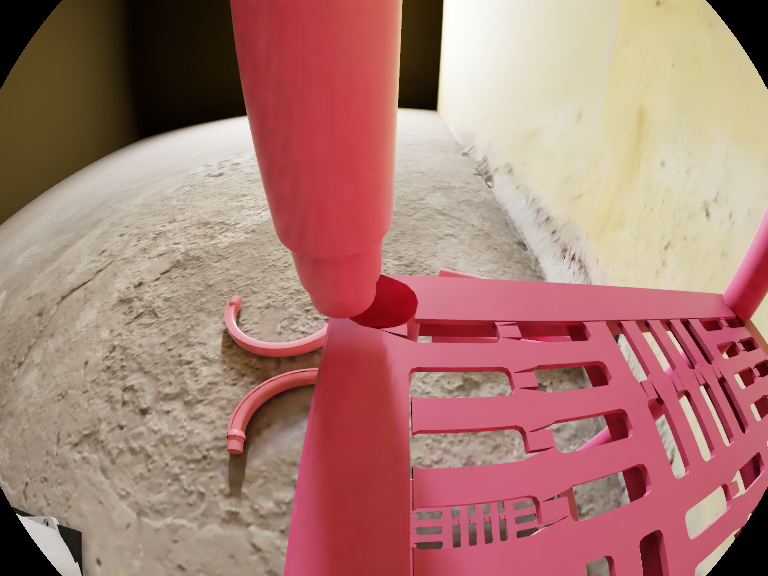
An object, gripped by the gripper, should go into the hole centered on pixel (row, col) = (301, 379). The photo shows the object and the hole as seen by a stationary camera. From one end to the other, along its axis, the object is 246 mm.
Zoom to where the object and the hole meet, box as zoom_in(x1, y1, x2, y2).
zoom_in(140, 0, 540, 400)
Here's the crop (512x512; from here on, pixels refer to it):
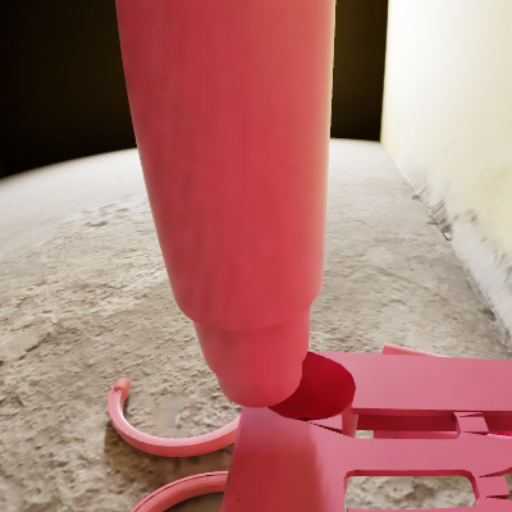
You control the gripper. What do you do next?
Tilt the object's top 11° farther from the camera, pivoting on its bottom. Shift the object 10.1 mm right. Then guide it straight in.
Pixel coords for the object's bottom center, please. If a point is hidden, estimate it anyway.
(259, 372)
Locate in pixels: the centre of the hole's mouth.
(306, 385)
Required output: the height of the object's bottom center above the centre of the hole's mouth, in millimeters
4.3
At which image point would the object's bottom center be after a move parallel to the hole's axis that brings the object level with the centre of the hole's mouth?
(260, 387)
